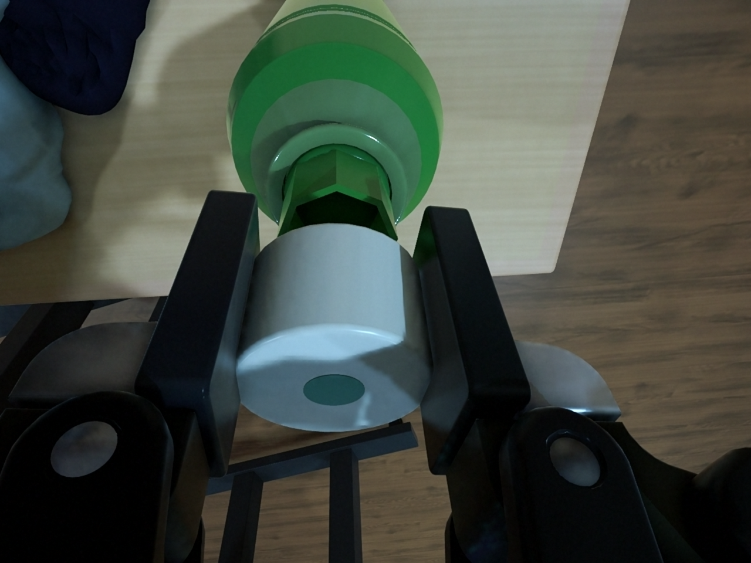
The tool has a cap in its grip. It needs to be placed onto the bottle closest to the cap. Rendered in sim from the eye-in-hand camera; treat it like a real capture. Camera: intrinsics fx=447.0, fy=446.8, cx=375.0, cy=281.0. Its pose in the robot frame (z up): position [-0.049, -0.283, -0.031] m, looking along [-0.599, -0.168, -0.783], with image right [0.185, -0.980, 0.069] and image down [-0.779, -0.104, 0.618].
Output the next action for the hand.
Swing the cap's tail end 9 deg towards the camera, pivoting on its leading end. Then slide it straight on.
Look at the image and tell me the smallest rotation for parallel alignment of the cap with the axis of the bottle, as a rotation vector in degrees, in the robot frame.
[-1, 9, 0]
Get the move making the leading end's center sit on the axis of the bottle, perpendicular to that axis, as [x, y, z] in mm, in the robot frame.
[0.0, -0.4, 0.0]
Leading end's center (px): [336, 285]
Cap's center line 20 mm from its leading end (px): [334, 386]
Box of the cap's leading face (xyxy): [249, 220, 419, 335]
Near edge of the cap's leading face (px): [335, 220]
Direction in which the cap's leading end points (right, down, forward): [-0.05, -0.74, 0.67]
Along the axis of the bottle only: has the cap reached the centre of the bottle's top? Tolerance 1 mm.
No
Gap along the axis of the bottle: 15.2 mm
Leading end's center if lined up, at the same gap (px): [337, 286]
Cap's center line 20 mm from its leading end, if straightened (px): [335, 373]
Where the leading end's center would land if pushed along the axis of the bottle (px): [336, 239]
